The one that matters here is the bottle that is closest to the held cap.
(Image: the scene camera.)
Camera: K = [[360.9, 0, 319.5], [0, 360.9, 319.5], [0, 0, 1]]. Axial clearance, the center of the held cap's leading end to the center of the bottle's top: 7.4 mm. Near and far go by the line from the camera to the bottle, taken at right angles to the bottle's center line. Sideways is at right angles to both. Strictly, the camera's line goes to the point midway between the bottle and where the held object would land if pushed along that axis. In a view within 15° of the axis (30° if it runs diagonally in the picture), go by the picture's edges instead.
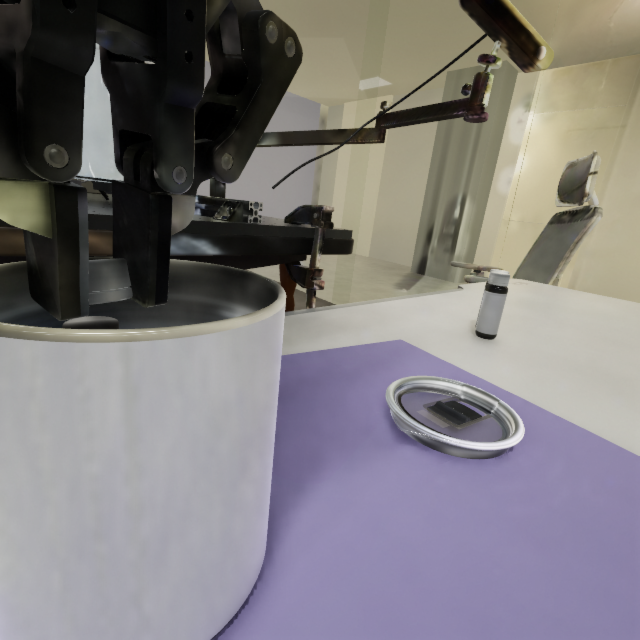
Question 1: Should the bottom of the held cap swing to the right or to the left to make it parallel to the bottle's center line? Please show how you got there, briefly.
Bottom at (97, 300)
10 mm back along its center line: (92, 270)
If it were straight, that would be at (95, 271)
The difference has a component of 3.1 px to the left
At about 3.58 px/mm, that's 3.1 / 3.58 = 0.9 mm
Its tail end leans asin(0.9 / 10) = 5° that way, so its bottom points to the right
Answer: left
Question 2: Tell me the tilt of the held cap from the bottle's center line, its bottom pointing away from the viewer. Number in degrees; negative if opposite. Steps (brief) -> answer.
If it were straight, the held cap would be seen about 75° from end-on
It's seen about 84° from end-on
Its tail end leans 84 - 75 = 9° away from the viewer, so its bottom points toward the viewer
Answer: -9
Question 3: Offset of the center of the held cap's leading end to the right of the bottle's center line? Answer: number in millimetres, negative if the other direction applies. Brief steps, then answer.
Bottom at (97, 300), bottle at (91, 323)
Gap along the axis ≈ 7.4 mm
Pushed straight on, it lands at (99, 321)
Its miss has a component of 7.8 px to the right
Scale that way ≈ 3.47 px/mm
Offset = 7.8 / 3.47 = 2.2 mm
Answer: 2.2
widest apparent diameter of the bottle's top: 56 px
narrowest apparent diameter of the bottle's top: 15 px
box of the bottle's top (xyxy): [62, 315, 118, 331]
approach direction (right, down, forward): [-0.11, 0.95, 0.30]
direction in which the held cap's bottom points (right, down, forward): [0.06, 0.98, 0.20]
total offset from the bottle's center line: 2.7 mm
